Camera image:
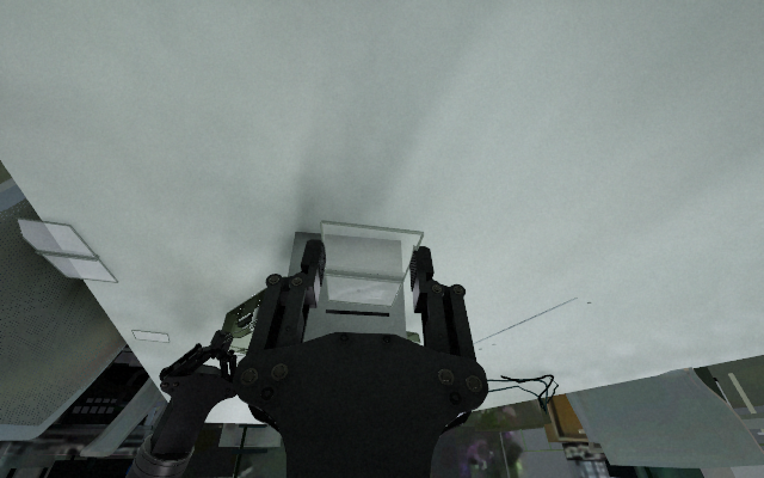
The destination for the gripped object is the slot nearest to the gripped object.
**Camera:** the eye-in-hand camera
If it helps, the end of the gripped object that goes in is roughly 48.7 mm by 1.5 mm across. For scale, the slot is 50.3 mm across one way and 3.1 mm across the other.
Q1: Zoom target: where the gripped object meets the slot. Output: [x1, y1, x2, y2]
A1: [230, 150, 440, 360]
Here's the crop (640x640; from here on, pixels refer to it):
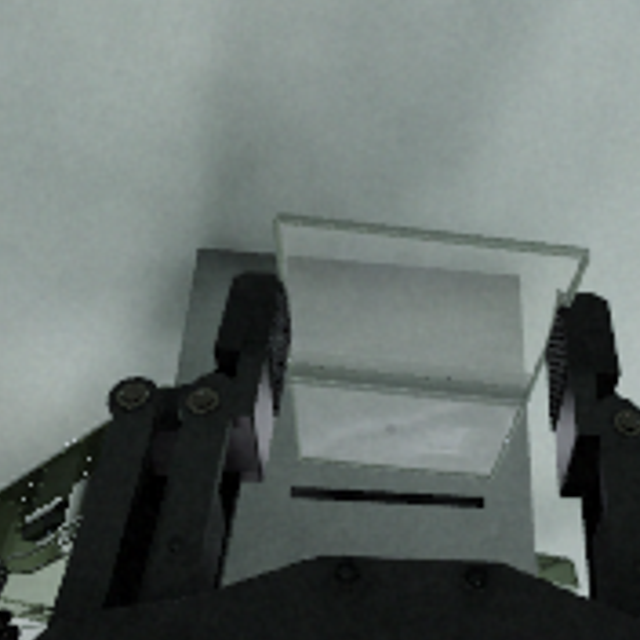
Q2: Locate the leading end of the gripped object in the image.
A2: x=396, y=467
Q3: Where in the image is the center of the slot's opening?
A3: x=388, y=497
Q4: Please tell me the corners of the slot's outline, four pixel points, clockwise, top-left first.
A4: x=290, y=486, x=484, y=496, x=484, y=508, x=289, y=498
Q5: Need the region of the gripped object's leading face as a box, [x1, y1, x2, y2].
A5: [297, 455, 493, 479]
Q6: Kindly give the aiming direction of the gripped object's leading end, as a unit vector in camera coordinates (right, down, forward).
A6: [-0.11, 0.50, 0.86]
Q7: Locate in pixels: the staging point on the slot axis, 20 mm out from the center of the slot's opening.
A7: x=397, y=466
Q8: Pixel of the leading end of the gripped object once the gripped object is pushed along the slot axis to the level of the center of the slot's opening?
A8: x=390, y=488
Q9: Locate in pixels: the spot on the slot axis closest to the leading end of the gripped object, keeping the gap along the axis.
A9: x=394, y=476
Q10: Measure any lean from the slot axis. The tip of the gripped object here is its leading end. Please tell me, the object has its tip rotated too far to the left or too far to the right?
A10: Too far to the right.
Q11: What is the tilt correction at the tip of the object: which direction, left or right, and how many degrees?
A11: Left, 2°
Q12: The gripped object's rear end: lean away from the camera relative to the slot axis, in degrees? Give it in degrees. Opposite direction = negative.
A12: -5
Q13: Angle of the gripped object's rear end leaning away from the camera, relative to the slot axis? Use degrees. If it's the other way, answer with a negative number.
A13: -5
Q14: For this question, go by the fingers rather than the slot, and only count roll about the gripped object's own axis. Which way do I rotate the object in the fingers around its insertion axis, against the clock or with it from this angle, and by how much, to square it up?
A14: Against the clock, 2°
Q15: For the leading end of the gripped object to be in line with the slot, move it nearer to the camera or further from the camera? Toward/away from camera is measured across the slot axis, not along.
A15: nearer
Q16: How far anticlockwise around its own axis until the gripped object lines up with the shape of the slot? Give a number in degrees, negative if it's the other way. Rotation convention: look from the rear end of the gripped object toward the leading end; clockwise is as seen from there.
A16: +4
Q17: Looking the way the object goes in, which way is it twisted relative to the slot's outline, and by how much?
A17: Clockwise, 4°
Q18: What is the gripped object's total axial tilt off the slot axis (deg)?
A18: 6 degrees
